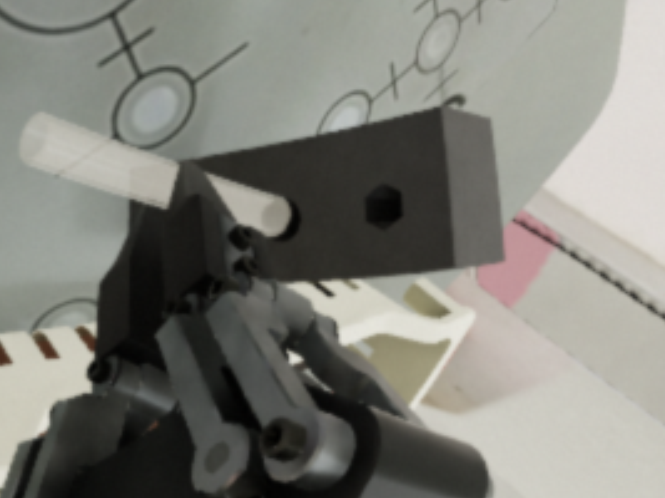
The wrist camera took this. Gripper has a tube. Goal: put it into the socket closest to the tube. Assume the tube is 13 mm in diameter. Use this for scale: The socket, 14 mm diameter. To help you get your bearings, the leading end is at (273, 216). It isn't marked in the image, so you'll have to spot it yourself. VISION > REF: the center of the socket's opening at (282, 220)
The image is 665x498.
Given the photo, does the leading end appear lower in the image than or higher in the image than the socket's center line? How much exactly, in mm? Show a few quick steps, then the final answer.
Leading end at (273, 216), socket at (282, 220)
Gap along the axis ≈ 2.0 mm
Pushed straight in, it lands at (277, 216)
Its miss has a component of 2.9 px up in the image
Scale that way ≈ 3.17 px/mm
Offset = 2.9 / 3.17 = 0.9 mm
=> Higher, 0.9 mm
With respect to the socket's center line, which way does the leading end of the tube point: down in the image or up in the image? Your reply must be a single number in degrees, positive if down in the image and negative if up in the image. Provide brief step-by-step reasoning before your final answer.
Leading end at (273, 216)
50 mm back along its center line: (154, 180)
If it were straight, that would be at (150, 206)
The difference has a component of 26.6 px up in the image
At about 3.75 px/mm, that's 26.6 / 3.75 = 7.1 mm
Its rear end leans asin(7.1 / 50) = 8° that way, so its leading end points down in the image
=> 8
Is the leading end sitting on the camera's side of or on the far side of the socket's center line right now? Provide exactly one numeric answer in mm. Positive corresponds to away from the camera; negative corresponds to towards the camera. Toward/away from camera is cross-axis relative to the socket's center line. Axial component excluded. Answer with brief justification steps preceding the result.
Leading end at (273, 216), socket at (282, 220)
Gap along the axis ≈ 2.0 mm
Pushed straight in, it lands at (277, 216)
Its miss has a component of 4.9 px away from the camera
Scale that way ≈ 2.54 px/mm
Offset = 4.9 / 2.54 = 1.9 mm
=> 1.9
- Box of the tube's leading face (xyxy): [257, 196, 290, 236]
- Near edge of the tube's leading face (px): (290, 217)
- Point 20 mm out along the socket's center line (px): (238, 217)
